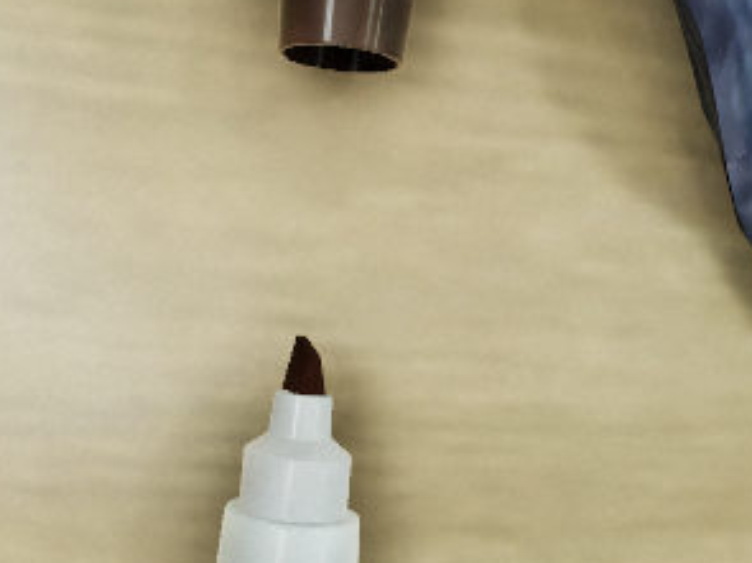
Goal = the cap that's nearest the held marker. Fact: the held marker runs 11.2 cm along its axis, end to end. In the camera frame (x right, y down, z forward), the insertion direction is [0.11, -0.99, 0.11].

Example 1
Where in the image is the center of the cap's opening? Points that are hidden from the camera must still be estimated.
[340, 59]
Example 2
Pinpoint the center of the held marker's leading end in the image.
[307, 336]
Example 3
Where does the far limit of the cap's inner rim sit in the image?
[338, 70]
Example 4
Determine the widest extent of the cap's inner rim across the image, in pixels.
115 px
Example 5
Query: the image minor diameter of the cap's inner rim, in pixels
24 px
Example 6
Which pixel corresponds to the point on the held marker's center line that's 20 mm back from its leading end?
[291, 504]
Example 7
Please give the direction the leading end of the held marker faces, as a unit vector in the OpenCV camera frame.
[0.10, -0.99, 0.12]
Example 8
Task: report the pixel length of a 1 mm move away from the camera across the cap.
1.7
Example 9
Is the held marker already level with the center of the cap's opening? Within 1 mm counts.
No
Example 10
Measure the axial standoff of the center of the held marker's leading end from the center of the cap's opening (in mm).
33.3 mm
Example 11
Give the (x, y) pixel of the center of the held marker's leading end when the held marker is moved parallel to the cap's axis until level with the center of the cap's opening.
[339, 55]
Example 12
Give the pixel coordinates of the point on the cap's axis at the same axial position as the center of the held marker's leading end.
[309, 335]
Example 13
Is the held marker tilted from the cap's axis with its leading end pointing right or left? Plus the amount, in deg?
0 degrees
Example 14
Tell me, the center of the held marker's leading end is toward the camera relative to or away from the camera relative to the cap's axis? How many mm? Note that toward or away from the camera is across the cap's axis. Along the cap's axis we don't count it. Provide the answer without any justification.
Toward, 2.0 mm
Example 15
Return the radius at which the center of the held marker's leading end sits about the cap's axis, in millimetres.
2.0 mm
